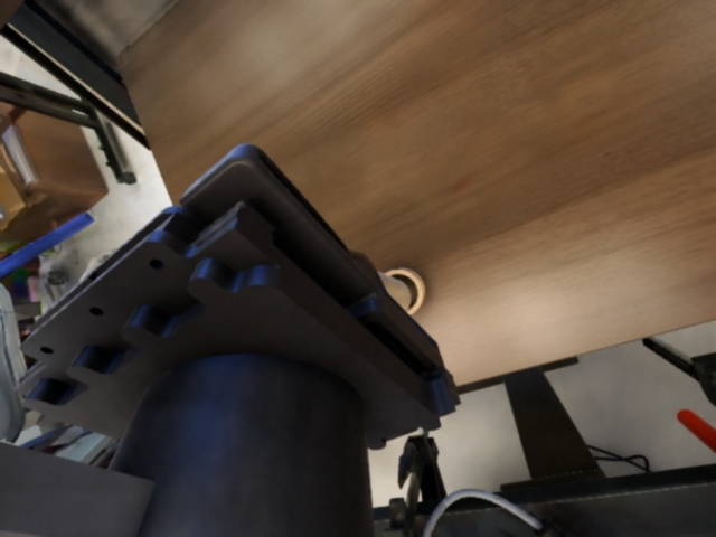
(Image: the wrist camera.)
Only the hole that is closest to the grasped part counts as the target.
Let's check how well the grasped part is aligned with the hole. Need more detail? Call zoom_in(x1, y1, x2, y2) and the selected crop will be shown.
zoom_in(340, 230, 460, 350)
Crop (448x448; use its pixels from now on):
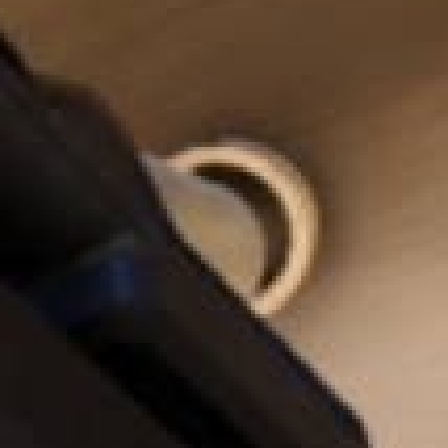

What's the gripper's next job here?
Tilt the grasped part's tail end 8° right and 15° down in the image, pivoting on its leading end. Then guide it straight in.

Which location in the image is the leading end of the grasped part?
(197, 254)

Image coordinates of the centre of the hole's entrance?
(218, 236)

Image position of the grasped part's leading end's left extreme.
(132, 250)

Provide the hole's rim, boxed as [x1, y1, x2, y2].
[148, 164, 291, 307]

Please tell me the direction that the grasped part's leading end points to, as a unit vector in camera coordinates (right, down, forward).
[0.44, 0.17, 0.88]

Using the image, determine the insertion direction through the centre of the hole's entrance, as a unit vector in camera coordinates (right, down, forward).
[0.32, -0.09, 0.94]

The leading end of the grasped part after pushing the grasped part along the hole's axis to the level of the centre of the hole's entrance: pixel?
(218, 236)
